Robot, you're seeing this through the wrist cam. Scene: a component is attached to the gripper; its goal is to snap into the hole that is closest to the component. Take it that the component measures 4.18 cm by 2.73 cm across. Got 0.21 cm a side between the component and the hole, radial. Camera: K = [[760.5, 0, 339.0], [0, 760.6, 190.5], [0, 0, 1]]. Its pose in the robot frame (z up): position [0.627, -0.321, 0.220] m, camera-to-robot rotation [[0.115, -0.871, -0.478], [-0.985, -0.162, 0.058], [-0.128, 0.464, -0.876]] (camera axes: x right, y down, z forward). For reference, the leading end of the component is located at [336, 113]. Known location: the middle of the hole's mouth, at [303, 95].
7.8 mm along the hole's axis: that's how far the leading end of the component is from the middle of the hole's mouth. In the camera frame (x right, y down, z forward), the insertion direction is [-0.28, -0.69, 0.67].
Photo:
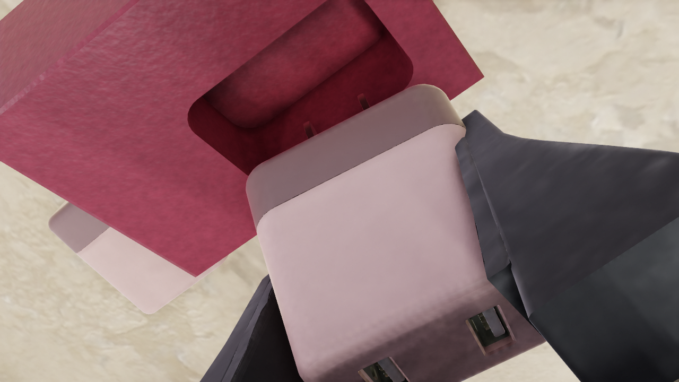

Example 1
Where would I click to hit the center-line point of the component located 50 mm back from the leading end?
[414, 298]
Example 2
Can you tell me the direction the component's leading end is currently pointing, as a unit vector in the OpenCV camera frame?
[-0.26, -0.68, 0.68]
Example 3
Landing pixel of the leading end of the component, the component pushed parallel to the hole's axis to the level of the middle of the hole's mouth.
[326, 91]
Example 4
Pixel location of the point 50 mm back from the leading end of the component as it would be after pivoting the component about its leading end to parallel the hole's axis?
[418, 298]
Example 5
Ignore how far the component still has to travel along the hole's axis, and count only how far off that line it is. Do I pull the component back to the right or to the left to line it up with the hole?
left
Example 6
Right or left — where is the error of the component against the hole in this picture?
Right
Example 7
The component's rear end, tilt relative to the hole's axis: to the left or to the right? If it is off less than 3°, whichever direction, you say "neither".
neither
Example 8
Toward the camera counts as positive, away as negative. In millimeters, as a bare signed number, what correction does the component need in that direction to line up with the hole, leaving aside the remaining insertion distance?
1.5
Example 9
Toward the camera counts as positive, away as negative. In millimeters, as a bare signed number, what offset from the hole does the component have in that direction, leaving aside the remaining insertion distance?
-1.5
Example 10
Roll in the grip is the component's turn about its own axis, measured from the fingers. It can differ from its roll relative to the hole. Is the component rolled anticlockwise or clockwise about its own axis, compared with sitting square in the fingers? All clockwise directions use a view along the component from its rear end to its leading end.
clockwise
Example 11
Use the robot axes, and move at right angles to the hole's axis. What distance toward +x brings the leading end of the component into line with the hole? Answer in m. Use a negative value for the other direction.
-0.0010
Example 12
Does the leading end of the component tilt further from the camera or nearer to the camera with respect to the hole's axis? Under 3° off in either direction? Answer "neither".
neither
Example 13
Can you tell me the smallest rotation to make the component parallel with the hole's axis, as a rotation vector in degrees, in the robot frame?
[1, 0, 0]
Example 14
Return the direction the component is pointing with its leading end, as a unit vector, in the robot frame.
[0.24, 0.41, -0.88]
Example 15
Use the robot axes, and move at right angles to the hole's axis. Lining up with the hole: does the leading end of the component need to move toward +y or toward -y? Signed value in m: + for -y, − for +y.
-0.0047
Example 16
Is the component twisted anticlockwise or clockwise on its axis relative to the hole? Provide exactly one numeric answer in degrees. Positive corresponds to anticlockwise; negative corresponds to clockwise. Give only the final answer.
-11
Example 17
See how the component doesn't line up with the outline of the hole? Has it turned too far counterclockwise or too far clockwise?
clockwise
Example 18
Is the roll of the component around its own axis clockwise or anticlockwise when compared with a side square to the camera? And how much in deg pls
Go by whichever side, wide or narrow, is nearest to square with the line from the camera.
anticlockwise, 5°
